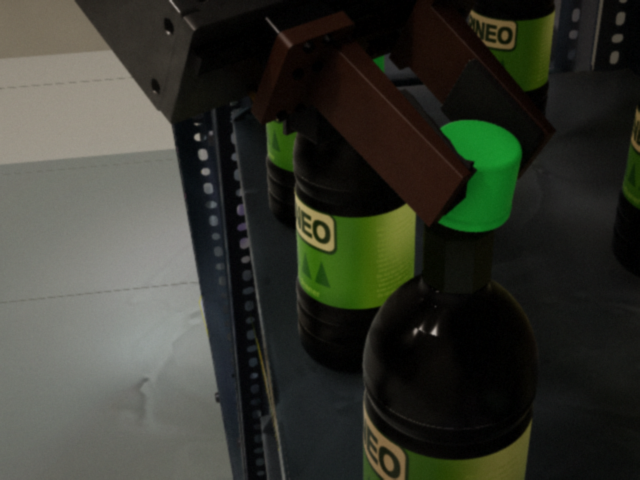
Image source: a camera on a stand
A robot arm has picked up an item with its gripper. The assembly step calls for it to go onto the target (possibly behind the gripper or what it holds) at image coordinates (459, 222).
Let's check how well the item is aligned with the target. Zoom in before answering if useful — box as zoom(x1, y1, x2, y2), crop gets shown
zoom(380, 120, 540, 280)
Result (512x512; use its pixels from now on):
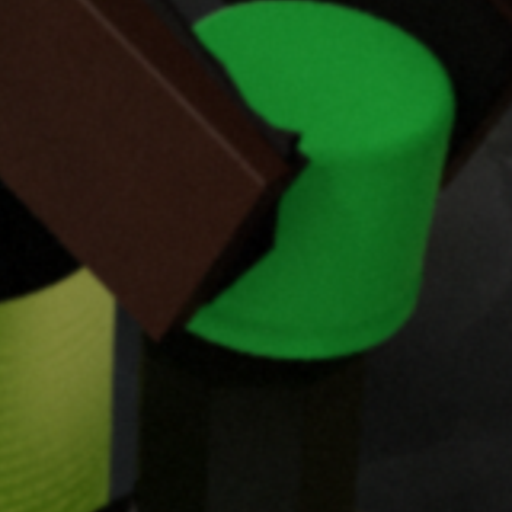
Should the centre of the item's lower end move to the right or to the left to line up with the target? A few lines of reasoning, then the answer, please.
Leading end at (273, 269), target at (253, 327)
Gap along the axis ≈ 6.0 mm
Pushed straight on, it lands at (270, 317)
Its miss has a component of 16.0 px to the right
Scale that way ≈ 9.52 px/mm
Offset = 16.0 / 9.52 = 1.7 mm
Final answer: left
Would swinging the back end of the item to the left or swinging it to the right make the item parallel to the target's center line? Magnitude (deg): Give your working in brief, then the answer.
Leading end at (273, 269)
20 mm back along its center line: (306, 112)
If it were straight, that would be at (284, 101)
The difference has a component of 22.6 px to the right
At about 9.98 px/mm, that's 22.6 / 9.98 = 2.3 mm
Its back end leans asin(2.3 / 20) = 7° that way, so its leading end points to the left
Final answer: 7° left
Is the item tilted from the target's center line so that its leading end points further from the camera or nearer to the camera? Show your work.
If it were straight, the item would be seen about 59° from end-on
It's seen about 54° from end-on
Its back end leans 59 - 54 = 5° nearer to the camera, so its leading end points further from the camera
Final answer: further
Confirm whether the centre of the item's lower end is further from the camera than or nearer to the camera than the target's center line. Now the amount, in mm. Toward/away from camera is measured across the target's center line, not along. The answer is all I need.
2.3 mm further
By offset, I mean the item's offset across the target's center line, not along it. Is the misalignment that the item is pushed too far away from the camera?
Yes
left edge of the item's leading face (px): (130, 247)
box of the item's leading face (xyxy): [130, 184, 416, 360]
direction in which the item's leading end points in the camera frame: [-0.07, 0.77, 0.64]
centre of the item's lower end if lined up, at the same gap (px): (256, 279)
